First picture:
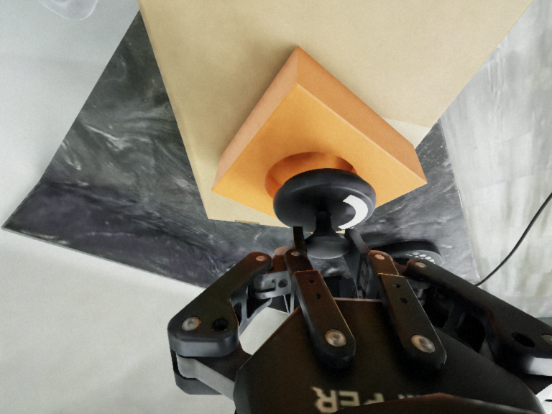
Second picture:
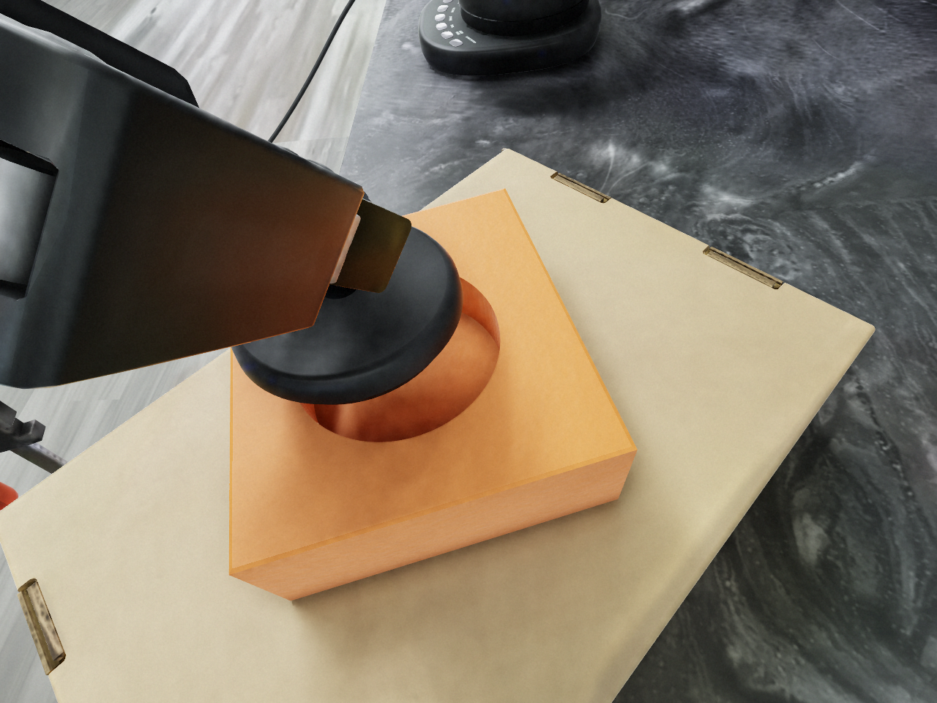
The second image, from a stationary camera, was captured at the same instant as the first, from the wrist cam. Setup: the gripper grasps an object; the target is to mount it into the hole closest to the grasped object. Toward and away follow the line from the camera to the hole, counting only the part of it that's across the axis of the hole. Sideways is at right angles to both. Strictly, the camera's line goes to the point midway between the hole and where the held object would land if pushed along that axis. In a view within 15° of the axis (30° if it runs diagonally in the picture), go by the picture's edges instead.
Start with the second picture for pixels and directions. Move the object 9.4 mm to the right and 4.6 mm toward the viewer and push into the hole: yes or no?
No. Tilt the object's back end 2° to the left and 3° toward the viewer, pivoting on its leading end. Then make that move, and push it straight in.
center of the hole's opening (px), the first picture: (310, 186)
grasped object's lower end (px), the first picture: (321, 196)
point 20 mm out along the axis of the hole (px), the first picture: (310, 206)
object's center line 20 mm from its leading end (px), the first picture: (323, 219)
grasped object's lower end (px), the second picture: (354, 320)
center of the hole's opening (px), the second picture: (394, 344)
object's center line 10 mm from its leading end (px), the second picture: (346, 300)
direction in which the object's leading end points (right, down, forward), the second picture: [0.09, 0.61, 0.78]
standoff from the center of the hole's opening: 14.6 mm
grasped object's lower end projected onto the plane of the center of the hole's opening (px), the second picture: (366, 345)
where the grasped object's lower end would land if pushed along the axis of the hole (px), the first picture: (321, 181)
